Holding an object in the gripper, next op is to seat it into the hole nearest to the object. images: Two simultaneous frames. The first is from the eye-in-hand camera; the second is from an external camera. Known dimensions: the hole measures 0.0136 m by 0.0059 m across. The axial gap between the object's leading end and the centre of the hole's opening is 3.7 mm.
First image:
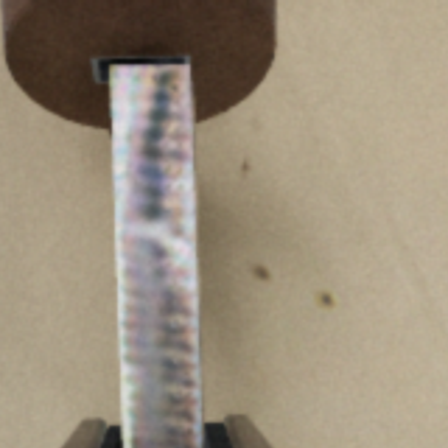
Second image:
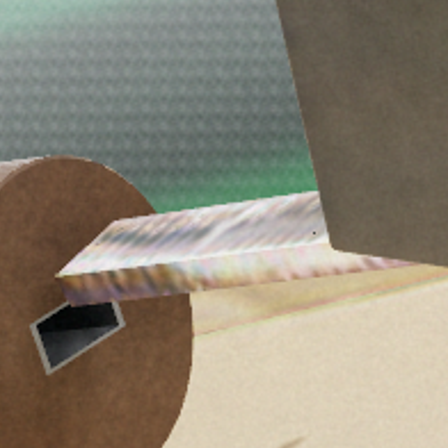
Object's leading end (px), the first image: (152, 68)
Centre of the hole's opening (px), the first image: (141, 69)
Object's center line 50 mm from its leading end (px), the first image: (160, 408)
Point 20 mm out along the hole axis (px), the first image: (145, 203)
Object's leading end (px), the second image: (88, 264)
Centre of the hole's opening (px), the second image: (77, 325)
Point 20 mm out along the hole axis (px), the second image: (195, 313)
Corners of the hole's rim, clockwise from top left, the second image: (35, 325), (104, 281), (119, 325), (51, 369)
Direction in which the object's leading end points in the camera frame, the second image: [-0.71, 0.10, 0.70]
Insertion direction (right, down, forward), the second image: [-0.72, 0.08, 0.69]
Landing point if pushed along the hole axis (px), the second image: (67, 266)
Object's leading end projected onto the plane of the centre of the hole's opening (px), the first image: (151, 40)
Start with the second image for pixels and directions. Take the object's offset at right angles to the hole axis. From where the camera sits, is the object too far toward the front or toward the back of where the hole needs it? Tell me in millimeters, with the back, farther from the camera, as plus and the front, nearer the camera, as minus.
-0.8 mm
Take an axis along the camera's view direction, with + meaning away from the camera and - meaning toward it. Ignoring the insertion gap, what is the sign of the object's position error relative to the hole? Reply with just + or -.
-
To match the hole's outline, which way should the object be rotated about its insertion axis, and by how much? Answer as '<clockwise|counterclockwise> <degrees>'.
clockwise 12
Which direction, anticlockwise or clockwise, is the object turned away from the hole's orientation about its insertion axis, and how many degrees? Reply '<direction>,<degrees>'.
anticlockwise,12
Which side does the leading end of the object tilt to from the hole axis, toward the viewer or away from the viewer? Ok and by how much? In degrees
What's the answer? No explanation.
Away, 1 deg
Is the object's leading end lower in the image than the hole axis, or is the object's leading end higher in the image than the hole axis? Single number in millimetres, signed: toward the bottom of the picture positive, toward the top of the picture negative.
-7.4
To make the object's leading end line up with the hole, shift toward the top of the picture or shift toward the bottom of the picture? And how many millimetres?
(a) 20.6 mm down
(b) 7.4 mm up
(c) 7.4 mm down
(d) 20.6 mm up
c
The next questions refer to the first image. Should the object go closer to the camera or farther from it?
Farther
